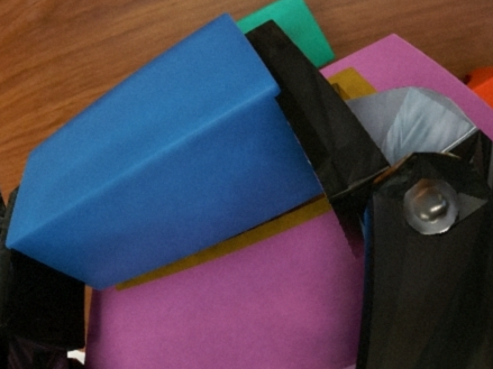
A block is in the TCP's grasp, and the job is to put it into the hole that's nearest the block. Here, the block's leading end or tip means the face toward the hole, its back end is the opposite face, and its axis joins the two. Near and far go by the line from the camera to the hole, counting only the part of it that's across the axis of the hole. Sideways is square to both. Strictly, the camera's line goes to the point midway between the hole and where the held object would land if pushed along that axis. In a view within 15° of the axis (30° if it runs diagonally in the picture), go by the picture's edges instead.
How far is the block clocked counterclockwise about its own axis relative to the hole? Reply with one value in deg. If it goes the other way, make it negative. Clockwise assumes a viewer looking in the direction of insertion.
1
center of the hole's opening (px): [247, 172]
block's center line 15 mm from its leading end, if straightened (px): [153, 160]
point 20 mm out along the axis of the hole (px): [208, 113]
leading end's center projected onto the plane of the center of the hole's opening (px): [197, 209]
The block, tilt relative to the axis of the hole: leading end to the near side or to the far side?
far side
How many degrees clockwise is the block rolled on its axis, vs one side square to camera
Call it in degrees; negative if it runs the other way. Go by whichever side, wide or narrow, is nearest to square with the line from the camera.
30
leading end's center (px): [189, 200]
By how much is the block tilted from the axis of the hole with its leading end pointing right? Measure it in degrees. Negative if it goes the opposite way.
5
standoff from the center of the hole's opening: 3.8 mm
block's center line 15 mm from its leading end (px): [150, 167]
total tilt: 7 degrees
